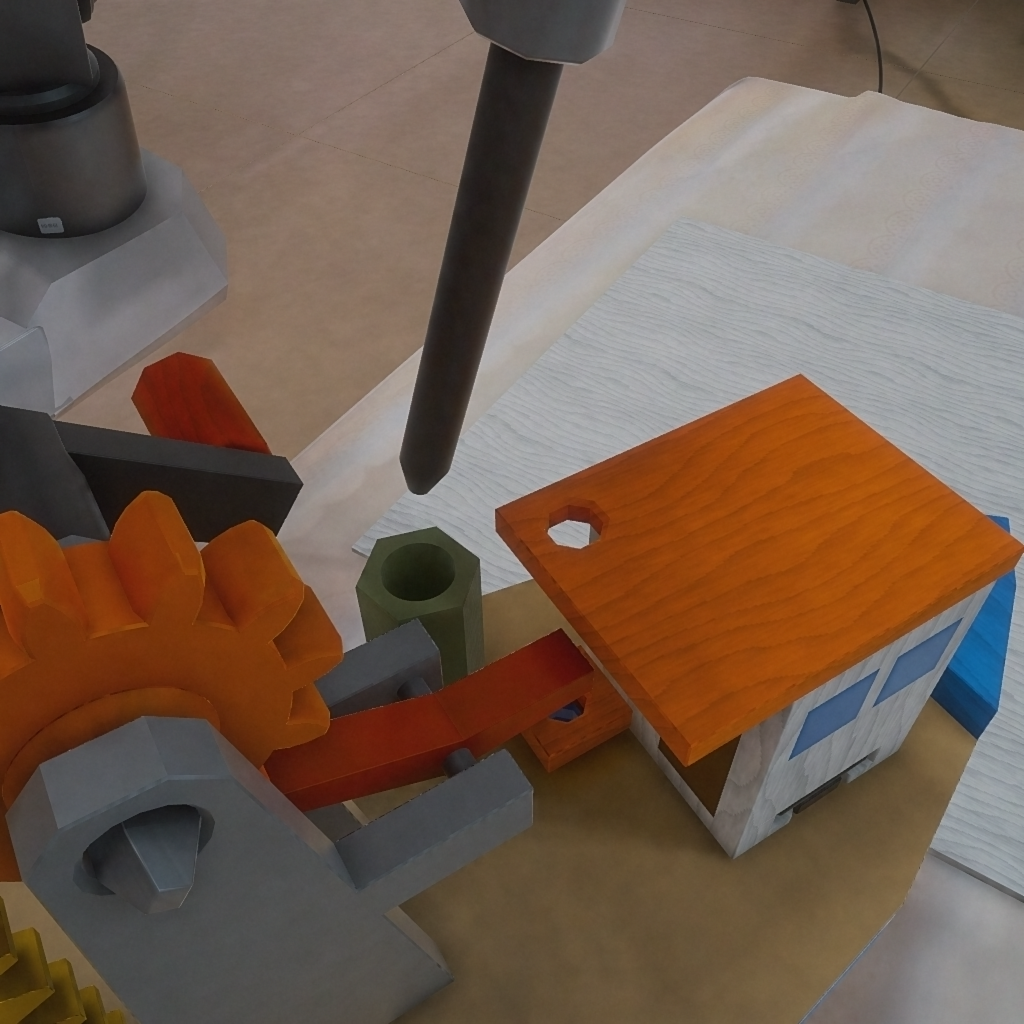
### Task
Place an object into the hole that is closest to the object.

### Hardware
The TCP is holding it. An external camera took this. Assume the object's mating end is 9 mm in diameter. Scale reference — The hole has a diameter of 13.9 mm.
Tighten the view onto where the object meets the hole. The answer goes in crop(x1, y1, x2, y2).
crop(270, 330, 600, 660)
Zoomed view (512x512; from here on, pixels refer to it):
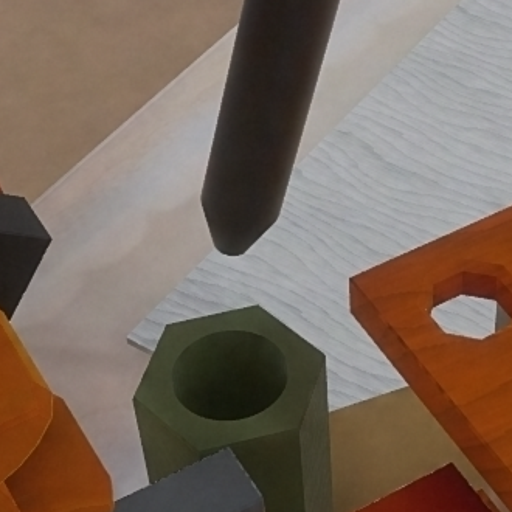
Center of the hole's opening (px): [229, 374]
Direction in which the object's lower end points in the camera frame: [-0.24, 0.64, 0.73]
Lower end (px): [230, 244]
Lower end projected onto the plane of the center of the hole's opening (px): [240, 330]

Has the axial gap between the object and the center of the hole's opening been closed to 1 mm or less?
No
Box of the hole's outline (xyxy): [171, 330, 288, 420]
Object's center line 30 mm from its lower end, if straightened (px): [206, 32]

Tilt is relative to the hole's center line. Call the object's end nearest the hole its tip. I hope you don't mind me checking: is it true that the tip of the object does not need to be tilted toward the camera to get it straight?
No

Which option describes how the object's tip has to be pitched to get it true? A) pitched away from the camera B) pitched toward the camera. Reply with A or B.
B
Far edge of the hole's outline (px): [224, 330]

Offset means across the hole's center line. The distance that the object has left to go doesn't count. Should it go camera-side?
Yes.
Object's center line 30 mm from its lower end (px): [280, 45]
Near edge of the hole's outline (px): [235, 420]
